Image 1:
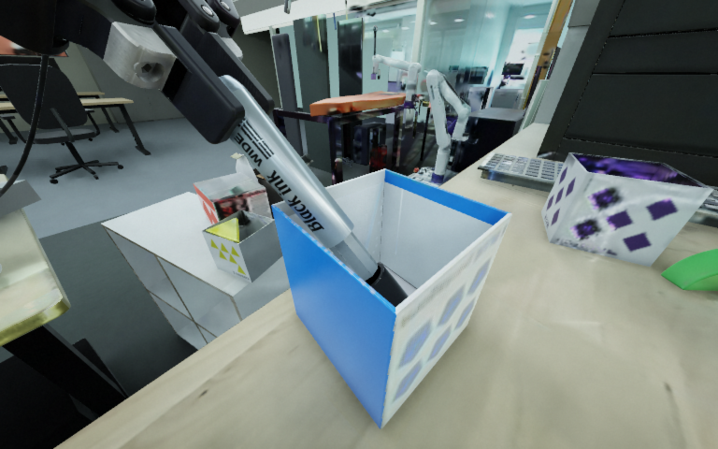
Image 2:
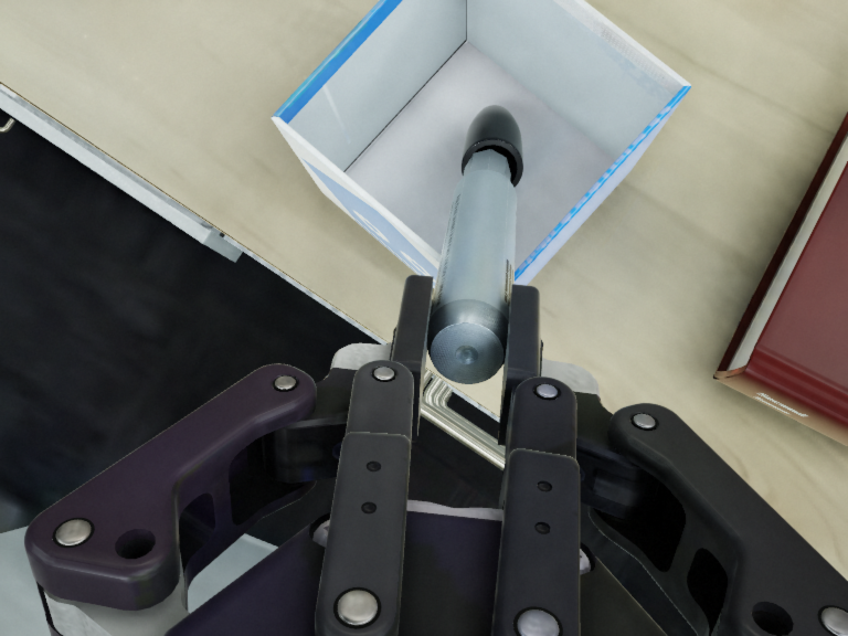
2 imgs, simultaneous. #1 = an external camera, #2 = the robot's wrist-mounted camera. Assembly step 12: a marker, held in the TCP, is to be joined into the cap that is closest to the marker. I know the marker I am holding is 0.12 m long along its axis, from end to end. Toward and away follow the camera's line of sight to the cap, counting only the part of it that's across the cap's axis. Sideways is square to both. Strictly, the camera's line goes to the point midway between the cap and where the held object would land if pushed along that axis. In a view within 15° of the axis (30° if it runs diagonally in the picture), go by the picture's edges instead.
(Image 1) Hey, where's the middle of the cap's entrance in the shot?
x=368, y=276

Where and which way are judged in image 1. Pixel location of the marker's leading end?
x=367, y=271

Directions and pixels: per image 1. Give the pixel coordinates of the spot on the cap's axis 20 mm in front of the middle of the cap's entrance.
x=348, y=253

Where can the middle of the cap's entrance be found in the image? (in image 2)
x=492, y=168

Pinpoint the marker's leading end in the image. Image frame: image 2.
x=487, y=171

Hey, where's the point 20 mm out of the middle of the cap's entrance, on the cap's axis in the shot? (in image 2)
x=490, y=191

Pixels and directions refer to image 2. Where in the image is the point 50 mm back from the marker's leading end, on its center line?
x=480, y=231

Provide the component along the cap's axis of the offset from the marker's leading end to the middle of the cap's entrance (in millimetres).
2.5 mm

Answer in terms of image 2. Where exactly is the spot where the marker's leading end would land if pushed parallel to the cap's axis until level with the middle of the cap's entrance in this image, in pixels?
x=487, y=168

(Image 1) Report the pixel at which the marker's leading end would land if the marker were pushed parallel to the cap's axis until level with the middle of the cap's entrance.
x=369, y=274

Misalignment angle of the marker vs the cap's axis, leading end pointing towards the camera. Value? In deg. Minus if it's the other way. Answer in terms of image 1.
0.5

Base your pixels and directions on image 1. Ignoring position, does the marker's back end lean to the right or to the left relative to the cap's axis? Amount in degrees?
Right, 1.5°

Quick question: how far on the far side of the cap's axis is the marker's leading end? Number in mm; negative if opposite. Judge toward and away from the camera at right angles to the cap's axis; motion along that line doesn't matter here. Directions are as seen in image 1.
1.2

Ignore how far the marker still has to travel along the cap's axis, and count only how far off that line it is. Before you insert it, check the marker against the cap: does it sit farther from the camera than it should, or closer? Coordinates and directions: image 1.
Farther

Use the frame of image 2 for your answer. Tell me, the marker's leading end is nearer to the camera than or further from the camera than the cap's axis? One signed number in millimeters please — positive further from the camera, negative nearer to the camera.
-0.1
